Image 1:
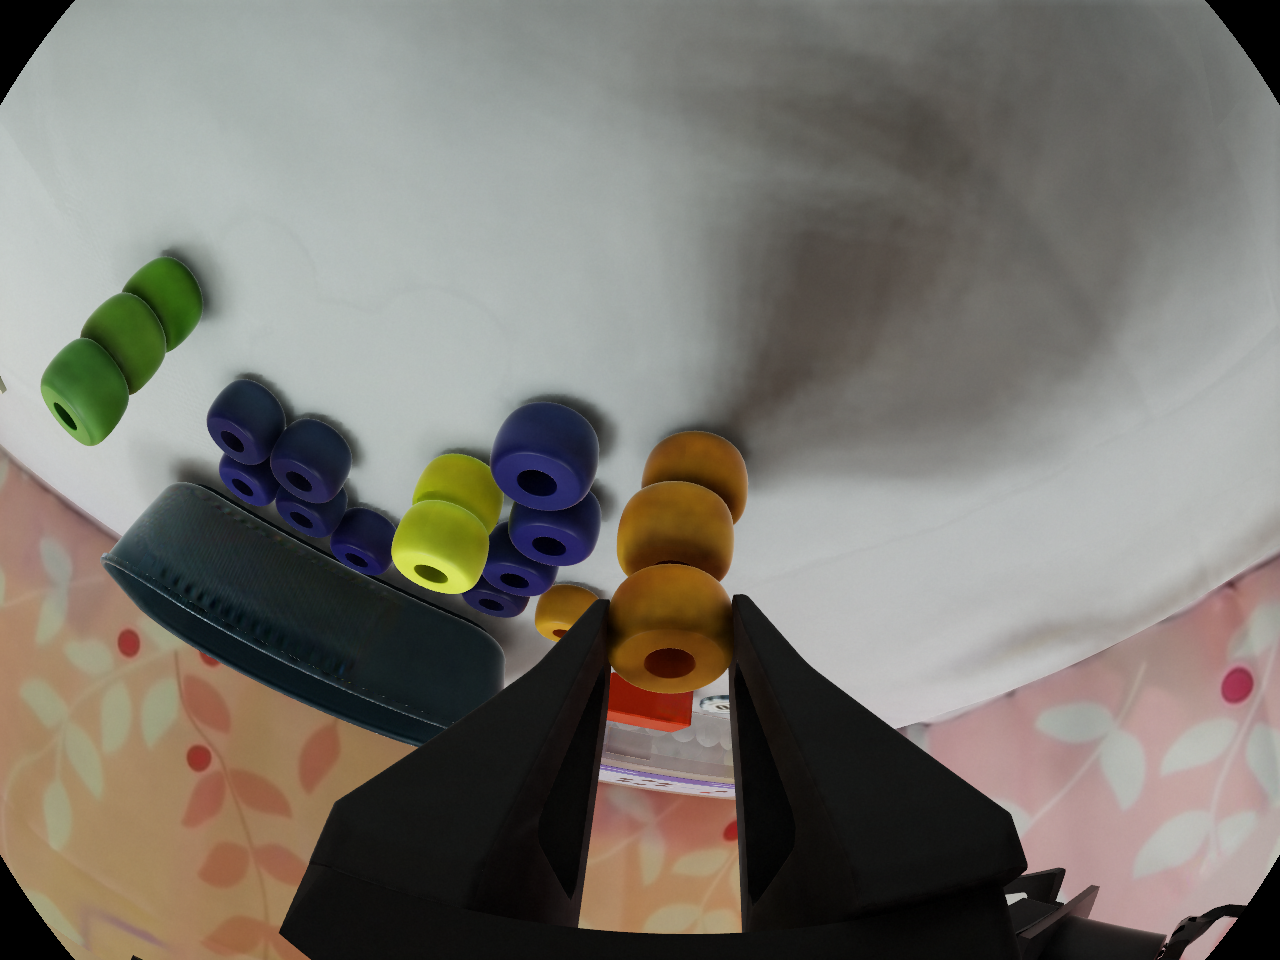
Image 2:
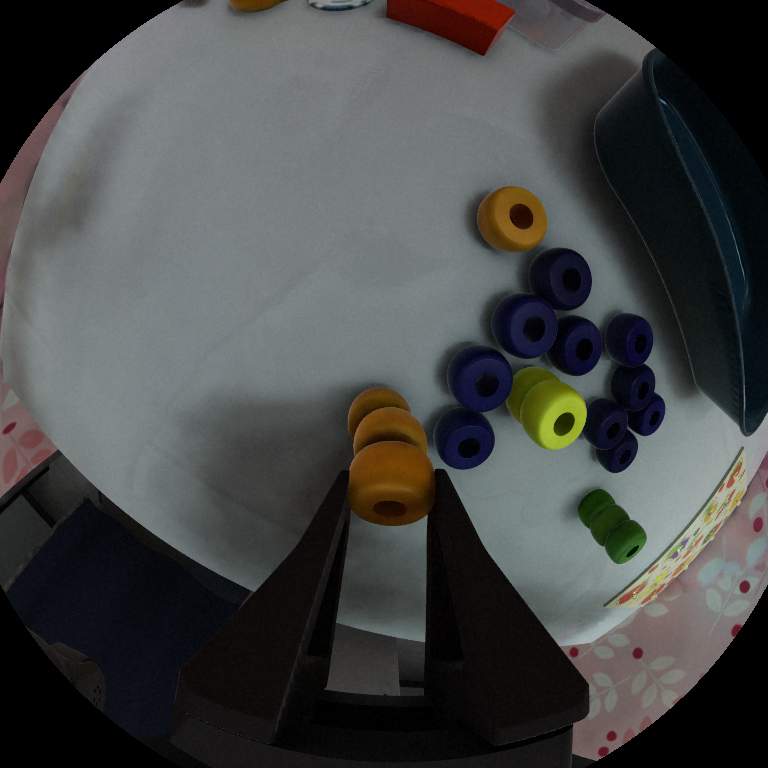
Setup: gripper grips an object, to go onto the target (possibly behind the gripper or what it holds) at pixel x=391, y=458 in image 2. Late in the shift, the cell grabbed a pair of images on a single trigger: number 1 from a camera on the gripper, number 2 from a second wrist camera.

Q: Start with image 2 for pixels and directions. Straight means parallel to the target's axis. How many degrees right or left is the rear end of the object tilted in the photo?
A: 6° left.
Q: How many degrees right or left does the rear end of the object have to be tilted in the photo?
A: 6° right.
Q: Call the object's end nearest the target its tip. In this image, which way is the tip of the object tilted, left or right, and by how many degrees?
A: Right, 6 degrees
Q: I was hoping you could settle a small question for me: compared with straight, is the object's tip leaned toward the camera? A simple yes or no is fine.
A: Yes
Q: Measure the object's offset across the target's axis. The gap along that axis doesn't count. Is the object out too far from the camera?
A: No
